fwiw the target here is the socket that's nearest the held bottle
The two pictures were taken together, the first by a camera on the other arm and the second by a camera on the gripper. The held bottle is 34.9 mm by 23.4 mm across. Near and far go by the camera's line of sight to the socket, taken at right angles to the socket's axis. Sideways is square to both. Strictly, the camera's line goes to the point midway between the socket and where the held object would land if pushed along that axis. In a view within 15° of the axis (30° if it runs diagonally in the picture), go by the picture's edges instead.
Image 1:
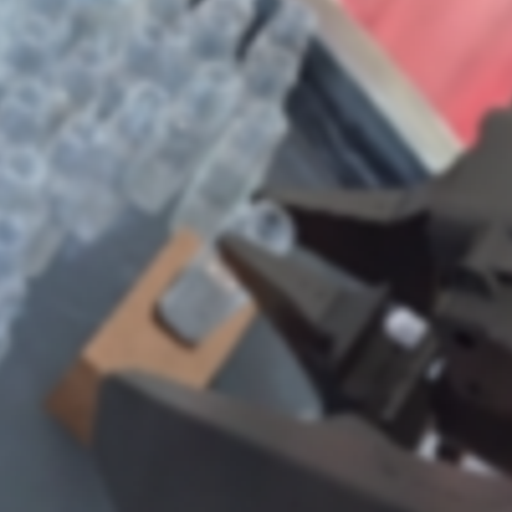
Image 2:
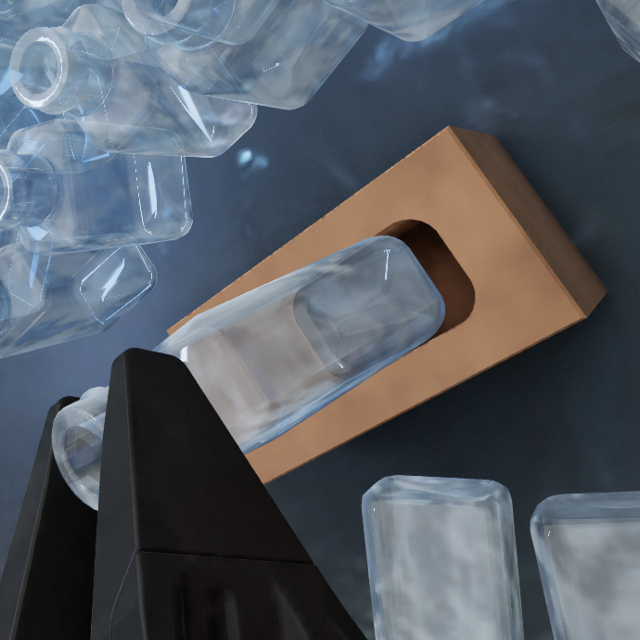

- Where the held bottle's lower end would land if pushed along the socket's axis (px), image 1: [190, 307]
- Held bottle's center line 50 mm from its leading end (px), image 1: [239, 258]
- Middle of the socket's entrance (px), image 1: [191, 307]
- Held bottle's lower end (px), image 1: [197, 298]

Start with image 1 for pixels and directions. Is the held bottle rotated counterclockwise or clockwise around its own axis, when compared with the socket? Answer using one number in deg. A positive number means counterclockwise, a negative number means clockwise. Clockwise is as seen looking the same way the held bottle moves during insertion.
-1

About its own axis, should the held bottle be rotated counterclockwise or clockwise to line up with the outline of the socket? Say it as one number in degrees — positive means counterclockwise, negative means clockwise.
1
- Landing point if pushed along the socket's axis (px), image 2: [376, 303]
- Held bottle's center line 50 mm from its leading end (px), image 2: [217, 389]
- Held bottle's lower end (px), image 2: [366, 307]
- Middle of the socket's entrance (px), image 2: [378, 303]
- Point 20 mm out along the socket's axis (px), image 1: [212, 281]

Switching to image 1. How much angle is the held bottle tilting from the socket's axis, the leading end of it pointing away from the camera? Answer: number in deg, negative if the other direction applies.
16
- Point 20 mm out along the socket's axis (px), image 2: [347, 315]

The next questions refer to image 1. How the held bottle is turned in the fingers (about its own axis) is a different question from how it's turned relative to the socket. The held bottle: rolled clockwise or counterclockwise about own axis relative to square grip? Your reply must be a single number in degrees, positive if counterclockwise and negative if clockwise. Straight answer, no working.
1
